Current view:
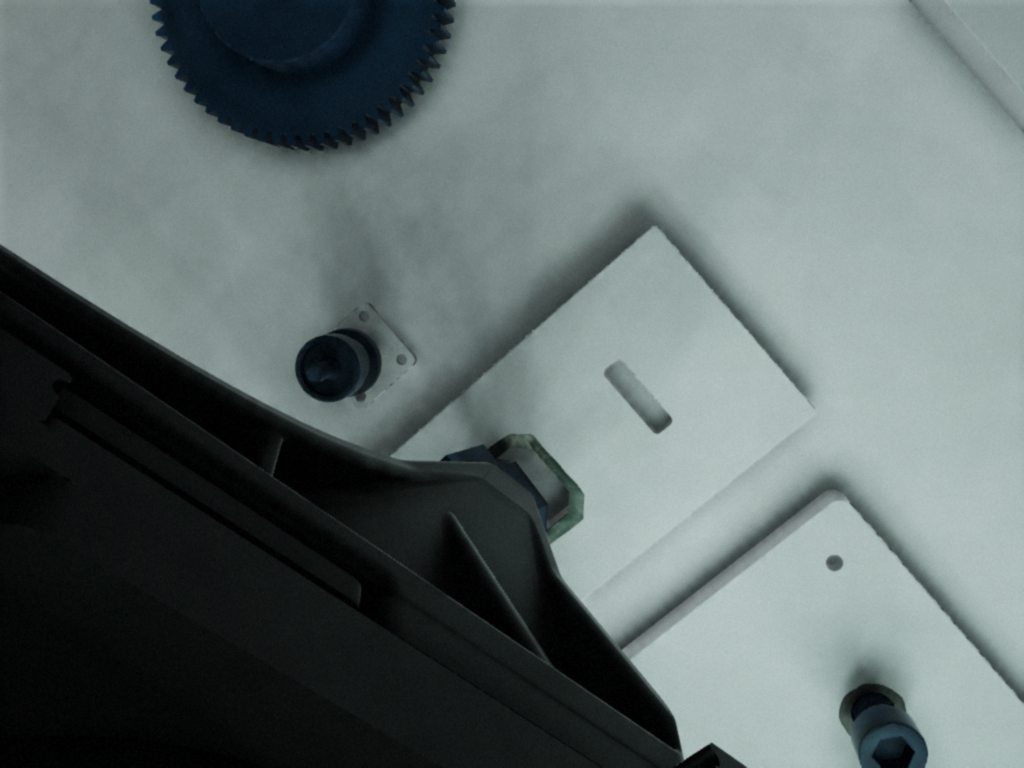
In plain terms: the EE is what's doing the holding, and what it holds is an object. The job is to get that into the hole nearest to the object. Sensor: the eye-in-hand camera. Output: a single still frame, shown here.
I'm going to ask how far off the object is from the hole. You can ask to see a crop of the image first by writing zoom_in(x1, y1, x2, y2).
zoom_in(440, 400, 600, 560)
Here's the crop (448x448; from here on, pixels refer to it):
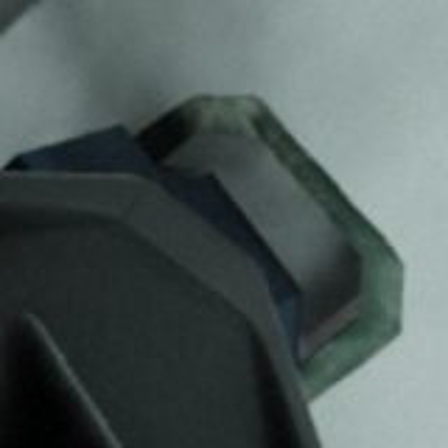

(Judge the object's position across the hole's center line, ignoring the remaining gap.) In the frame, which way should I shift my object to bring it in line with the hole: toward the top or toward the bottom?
top

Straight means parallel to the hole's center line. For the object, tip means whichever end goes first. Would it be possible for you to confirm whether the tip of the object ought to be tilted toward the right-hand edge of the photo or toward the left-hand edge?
It ought to be tilted toward the left-hand edge.

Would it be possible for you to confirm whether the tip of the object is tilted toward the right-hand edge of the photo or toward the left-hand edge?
It is tilted toward the right-hand edge.
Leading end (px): (215, 267)
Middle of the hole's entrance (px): (261, 239)
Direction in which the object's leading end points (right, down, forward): [0.40, -0.07, 0.91]
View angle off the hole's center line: 14 deg

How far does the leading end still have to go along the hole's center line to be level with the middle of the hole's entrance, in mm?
Hard to tell from nearly end-on: probably 0 to 9 mm. A look from the side would settle it.
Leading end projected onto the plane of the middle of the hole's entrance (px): (222, 254)
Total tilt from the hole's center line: 16 deg
